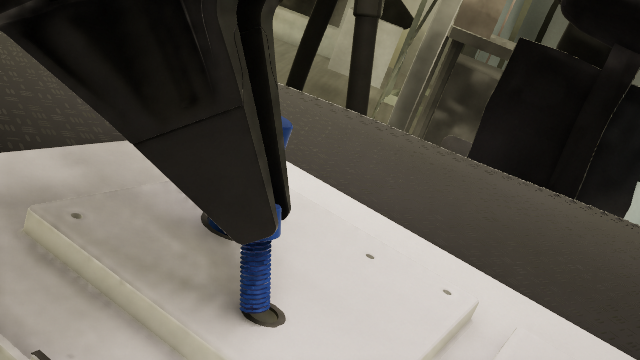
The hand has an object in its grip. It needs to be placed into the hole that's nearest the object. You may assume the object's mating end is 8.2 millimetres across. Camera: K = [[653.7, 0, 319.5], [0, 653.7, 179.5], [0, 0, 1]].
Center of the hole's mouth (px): (263, 312)
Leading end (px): (254, 308)
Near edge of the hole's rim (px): (260, 321)
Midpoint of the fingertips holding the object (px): (264, 230)
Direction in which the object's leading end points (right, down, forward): [-0.03, 0.99, 0.16]
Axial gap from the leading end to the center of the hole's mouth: 2.6 mm
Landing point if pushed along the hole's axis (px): (251, 316)
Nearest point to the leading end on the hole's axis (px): (266, 305)
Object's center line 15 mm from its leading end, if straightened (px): (272, 261)

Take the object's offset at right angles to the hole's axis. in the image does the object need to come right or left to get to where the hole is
right

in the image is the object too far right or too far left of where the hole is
too far left

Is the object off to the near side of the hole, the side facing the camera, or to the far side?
near

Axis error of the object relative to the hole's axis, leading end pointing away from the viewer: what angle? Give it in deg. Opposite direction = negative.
-9

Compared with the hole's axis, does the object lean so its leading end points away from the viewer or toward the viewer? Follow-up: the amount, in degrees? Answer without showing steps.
Toward, 9°

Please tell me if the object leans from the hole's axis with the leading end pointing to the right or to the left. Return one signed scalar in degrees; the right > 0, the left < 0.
+19
